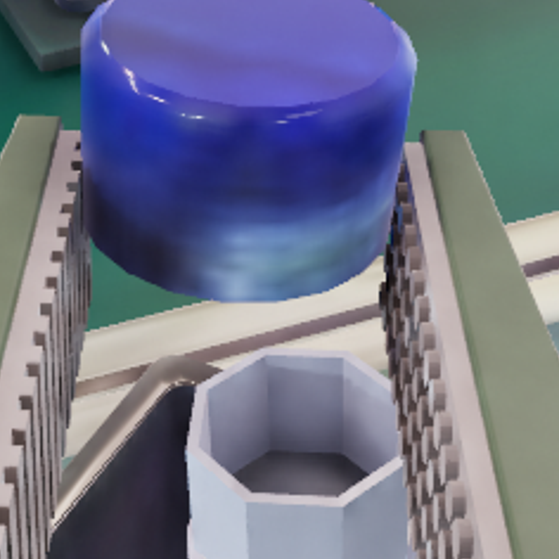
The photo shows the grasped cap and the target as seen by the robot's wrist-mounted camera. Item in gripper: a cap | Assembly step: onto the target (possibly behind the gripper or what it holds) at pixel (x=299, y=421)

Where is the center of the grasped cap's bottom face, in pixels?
[235, 205]
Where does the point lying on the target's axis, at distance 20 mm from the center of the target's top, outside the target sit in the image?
[297, 295]
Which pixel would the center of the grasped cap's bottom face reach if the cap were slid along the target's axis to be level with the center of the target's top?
[245, 424]
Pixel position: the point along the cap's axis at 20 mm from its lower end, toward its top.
[248, 44]
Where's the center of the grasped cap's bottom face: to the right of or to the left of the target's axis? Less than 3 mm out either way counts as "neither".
left
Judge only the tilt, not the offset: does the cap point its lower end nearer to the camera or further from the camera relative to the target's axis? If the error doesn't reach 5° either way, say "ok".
ok
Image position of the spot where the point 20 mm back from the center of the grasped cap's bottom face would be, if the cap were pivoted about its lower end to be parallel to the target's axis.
[228, 45]
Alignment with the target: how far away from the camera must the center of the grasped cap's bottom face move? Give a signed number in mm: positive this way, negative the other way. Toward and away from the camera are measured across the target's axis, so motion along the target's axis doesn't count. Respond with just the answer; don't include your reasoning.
0.3
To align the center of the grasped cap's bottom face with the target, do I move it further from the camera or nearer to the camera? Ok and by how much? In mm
further, 0.3 mm
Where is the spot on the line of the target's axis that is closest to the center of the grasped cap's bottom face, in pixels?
[296, 202]
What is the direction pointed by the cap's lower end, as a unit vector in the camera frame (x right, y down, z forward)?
[-0.05, 0.84, 0.55]
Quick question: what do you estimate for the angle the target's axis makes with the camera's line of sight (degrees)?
46°
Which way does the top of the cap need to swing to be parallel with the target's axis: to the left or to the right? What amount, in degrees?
left, 6°
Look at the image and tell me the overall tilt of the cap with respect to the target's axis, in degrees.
6°
